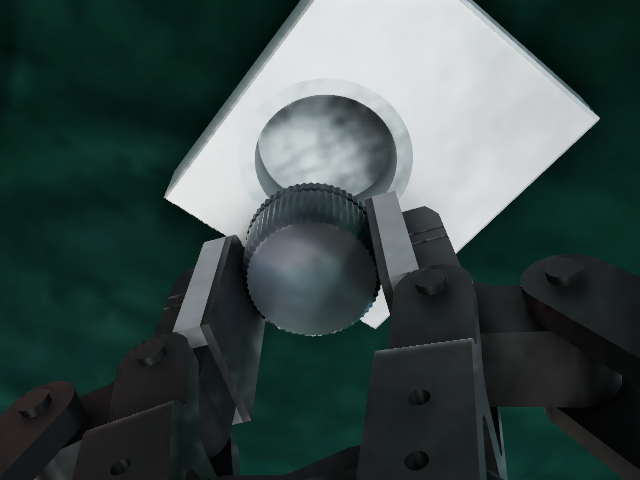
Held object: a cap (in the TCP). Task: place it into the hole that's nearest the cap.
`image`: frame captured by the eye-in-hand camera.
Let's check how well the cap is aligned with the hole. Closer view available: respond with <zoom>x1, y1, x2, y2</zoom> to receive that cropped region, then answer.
<zoom>100, 0, 490, 390</zoom>
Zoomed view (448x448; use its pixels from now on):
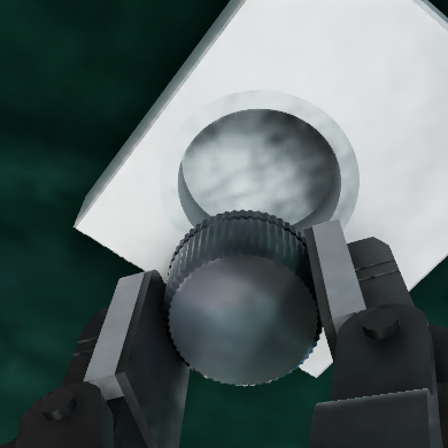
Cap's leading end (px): (244, 280)
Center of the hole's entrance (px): (259, 187)
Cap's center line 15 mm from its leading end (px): (243, 317)
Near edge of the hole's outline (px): (260, 108)
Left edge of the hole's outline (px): (177, 186)
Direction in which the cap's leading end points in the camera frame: [0.00, -0.44, 0.90]
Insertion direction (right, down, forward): [0.00, -0.54, 0.84]
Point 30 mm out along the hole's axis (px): (260, 272)
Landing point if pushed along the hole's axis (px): (244, 270)
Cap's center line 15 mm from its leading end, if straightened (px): (243, 325)
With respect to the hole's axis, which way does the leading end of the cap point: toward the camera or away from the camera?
Away
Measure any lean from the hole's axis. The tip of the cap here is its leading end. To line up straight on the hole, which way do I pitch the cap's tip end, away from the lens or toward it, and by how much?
Toward the lens, 7°
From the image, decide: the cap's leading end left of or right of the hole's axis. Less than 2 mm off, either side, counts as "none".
Left
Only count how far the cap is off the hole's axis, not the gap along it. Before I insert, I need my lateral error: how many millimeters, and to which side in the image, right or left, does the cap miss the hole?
2.7 mm, left
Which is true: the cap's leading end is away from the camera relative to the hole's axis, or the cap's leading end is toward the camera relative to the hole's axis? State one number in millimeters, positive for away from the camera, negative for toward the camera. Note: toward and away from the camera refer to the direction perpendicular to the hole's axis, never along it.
+18.7
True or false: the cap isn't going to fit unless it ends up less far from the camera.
True
